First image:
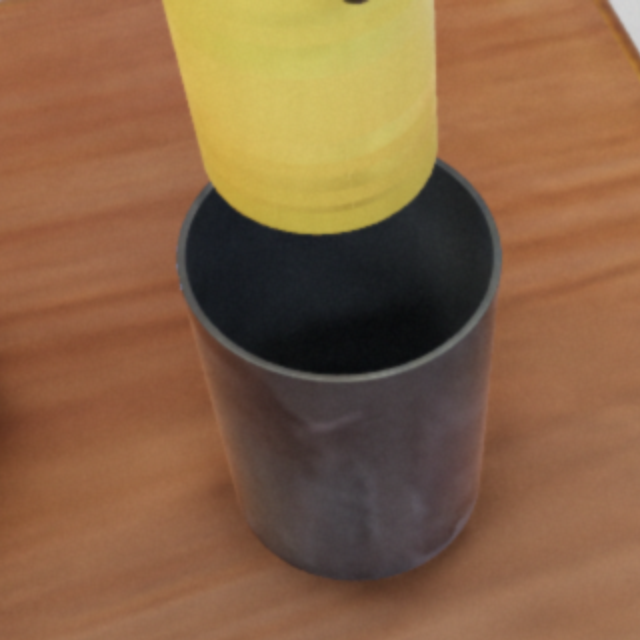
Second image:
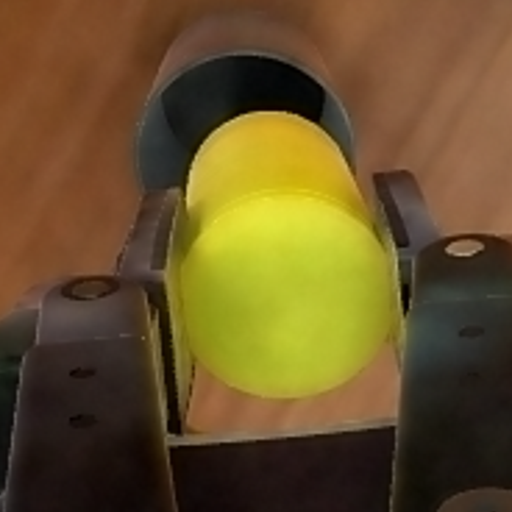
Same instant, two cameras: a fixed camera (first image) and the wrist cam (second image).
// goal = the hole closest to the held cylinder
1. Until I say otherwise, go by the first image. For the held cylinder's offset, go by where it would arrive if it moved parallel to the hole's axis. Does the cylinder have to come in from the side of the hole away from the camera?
Yes

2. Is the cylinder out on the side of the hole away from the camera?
Yes

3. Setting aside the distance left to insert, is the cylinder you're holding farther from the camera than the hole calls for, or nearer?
Farther

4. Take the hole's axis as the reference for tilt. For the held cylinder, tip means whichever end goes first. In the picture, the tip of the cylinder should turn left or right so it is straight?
left

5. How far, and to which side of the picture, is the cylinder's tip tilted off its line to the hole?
2° to the right

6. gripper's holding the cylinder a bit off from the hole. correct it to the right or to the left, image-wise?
to the right

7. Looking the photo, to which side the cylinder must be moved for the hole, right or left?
Right

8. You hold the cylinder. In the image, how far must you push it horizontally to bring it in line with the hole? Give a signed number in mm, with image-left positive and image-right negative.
-1.6 mm
